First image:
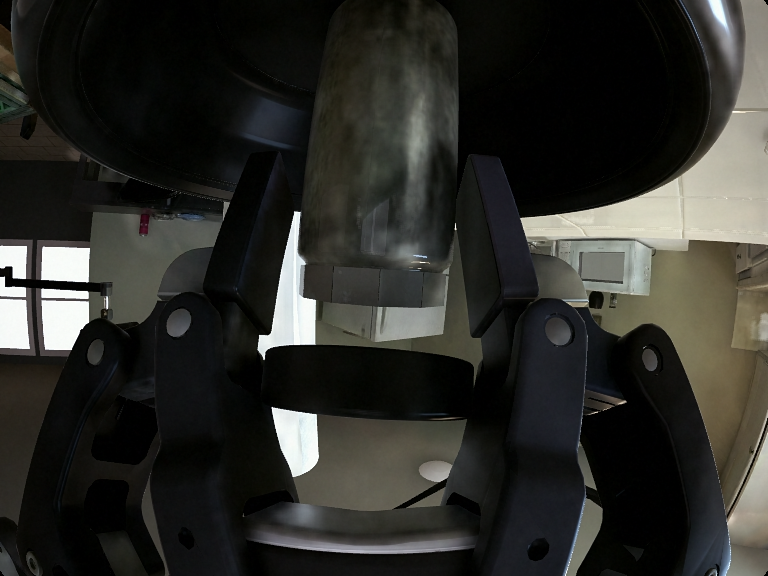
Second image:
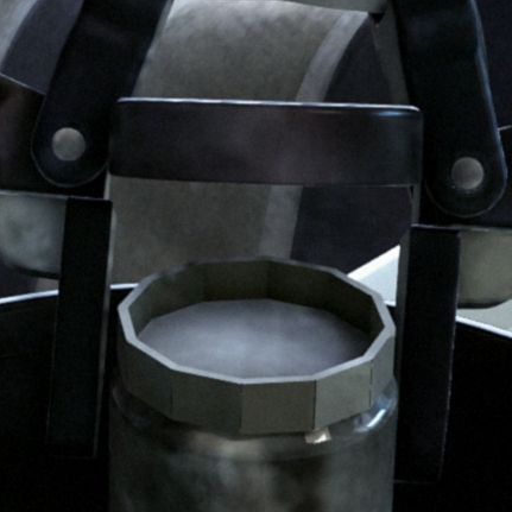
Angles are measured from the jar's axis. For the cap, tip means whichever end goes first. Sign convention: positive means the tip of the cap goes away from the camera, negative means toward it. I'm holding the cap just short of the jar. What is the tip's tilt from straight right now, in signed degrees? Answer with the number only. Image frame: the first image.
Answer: 23

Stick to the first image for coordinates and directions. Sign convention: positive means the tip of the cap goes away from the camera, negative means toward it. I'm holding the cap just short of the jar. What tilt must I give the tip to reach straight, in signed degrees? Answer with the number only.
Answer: -23

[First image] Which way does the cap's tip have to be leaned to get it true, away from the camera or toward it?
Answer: Toward

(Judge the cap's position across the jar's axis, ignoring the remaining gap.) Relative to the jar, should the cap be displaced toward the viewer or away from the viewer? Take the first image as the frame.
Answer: Away from the viewer
